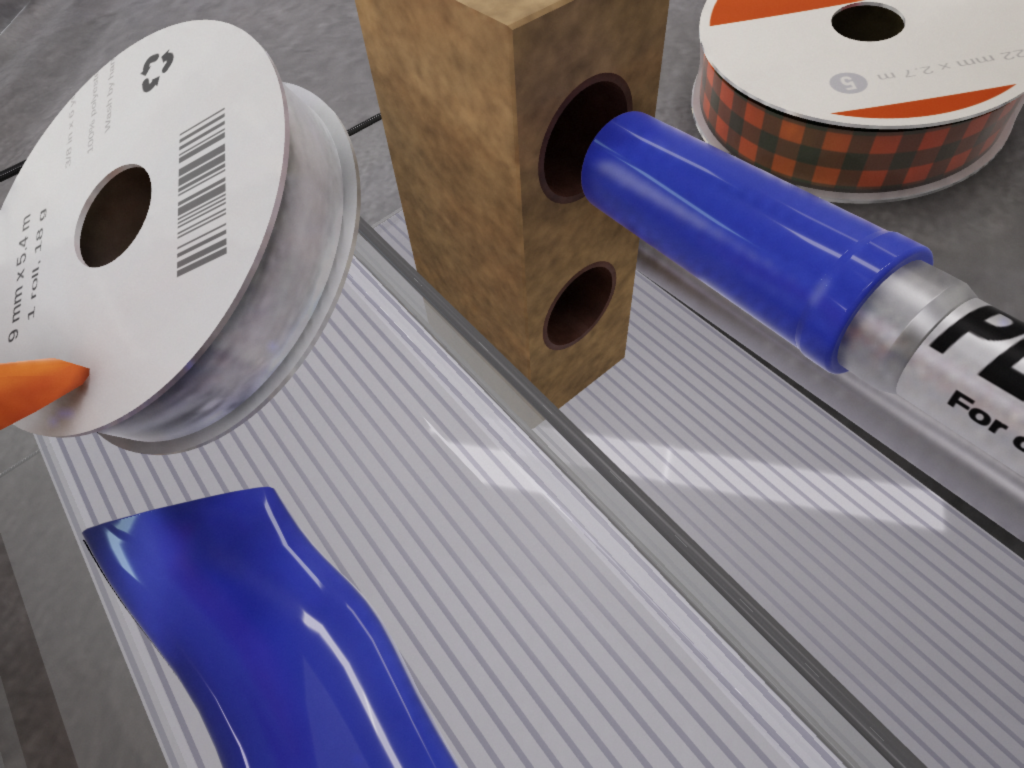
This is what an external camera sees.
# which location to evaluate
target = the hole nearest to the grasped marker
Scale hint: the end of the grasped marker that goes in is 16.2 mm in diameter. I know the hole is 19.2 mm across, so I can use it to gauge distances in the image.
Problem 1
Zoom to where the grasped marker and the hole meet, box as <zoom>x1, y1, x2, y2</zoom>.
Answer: <zoom>444, 0, 1024, 580</zoom>
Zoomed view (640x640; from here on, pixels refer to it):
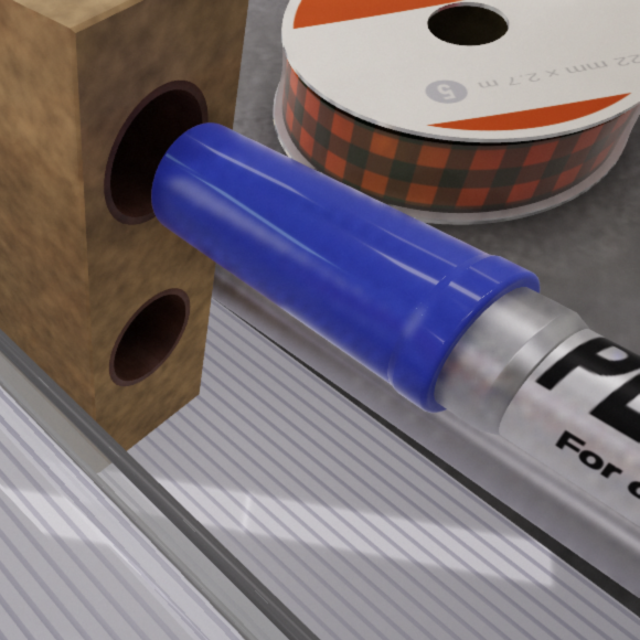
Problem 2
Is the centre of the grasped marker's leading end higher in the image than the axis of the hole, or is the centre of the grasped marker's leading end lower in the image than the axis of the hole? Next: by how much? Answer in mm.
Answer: Lower, 0.1 mm
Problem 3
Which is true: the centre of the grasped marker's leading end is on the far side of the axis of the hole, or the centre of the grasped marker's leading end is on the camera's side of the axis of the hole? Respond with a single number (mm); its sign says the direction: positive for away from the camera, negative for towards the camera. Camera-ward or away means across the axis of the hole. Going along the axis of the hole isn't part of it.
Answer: -0.3
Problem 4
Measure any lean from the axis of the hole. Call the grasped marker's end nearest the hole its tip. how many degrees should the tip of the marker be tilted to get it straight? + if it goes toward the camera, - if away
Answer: +9°
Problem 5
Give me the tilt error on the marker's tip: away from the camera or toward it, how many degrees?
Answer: Away from the camera, 9°
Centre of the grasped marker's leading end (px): x=192, y=176
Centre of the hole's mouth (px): x=157, y=156
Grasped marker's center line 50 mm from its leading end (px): x=506, y=362
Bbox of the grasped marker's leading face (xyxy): [148, 120, 233, 228]
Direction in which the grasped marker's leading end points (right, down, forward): [-0.55, -0.58, 0.60]
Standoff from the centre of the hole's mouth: 7.2 mm
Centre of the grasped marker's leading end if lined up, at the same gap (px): x=193, y=176
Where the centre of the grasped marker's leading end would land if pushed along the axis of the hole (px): x=156, y=156
